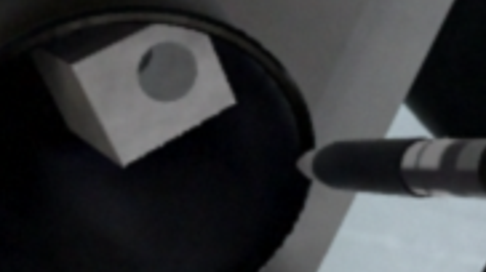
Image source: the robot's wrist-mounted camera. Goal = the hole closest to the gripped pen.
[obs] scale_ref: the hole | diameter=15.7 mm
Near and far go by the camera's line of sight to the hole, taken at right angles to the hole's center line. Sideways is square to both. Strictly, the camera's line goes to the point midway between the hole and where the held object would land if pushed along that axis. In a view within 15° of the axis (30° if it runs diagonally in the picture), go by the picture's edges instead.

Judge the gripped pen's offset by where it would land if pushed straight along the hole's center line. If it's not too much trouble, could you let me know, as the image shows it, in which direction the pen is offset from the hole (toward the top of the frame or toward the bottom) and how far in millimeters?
Toward the bottom of the frame, 4.9 mm
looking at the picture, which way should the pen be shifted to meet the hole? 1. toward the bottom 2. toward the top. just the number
2
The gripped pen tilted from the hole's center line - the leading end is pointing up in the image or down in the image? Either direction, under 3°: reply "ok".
down
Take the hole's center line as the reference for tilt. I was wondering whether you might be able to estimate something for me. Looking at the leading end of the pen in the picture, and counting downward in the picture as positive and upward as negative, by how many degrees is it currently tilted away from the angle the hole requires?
+11°
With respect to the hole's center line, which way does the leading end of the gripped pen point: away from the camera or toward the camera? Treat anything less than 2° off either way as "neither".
away
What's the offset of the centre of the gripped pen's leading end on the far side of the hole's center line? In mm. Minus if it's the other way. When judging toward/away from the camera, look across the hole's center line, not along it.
12.7
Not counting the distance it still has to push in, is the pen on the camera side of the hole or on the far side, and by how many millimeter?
On the far side, 12.7 mm.
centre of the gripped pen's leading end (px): (301, 164)
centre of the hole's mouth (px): (168, 72)
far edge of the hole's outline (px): (193, 85)
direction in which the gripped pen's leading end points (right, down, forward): [-0.56, 0.00, 0.83]
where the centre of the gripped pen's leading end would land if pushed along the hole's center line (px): (199, 109)
